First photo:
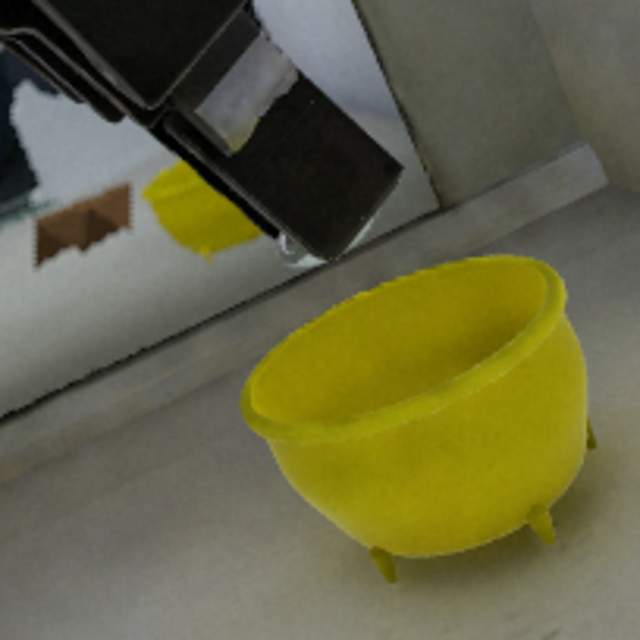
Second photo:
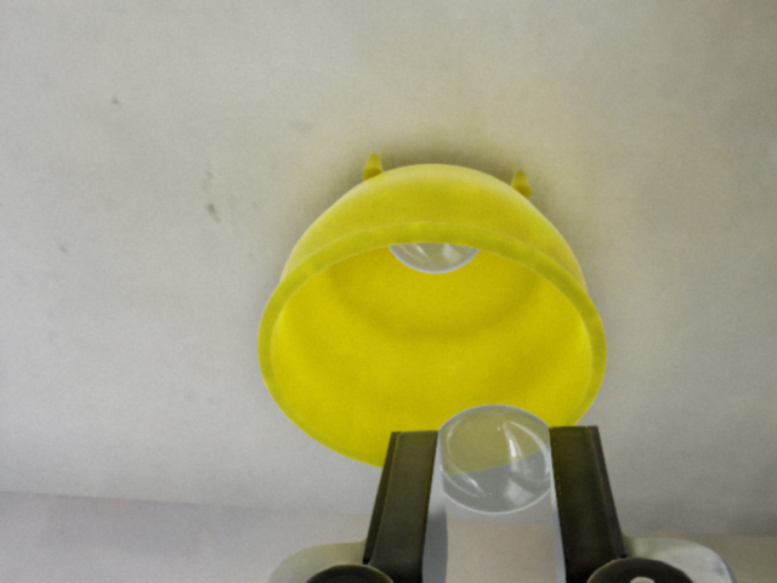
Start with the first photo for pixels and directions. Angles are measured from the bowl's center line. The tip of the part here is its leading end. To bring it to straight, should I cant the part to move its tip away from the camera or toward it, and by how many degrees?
Tip toward the camera, 2°
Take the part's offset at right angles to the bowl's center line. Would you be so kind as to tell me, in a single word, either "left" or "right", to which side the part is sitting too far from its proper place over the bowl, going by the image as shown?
left
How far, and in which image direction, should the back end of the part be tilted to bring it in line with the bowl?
8° to the right
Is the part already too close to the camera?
No
